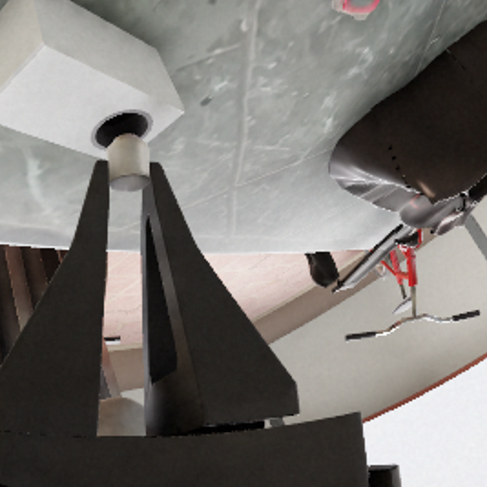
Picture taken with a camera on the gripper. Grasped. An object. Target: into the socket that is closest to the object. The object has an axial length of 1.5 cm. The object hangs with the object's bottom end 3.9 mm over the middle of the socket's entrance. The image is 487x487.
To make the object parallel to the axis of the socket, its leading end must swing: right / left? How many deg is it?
left, 12°
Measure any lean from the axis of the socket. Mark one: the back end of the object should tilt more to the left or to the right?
right
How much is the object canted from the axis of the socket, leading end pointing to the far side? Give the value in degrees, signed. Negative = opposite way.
-1
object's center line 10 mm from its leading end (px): (129, 170)
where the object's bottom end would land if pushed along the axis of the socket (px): (122, 130)
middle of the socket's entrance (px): (121, 131)
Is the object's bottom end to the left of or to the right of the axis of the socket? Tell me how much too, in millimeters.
right, 0.3 mm
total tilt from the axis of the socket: 12°
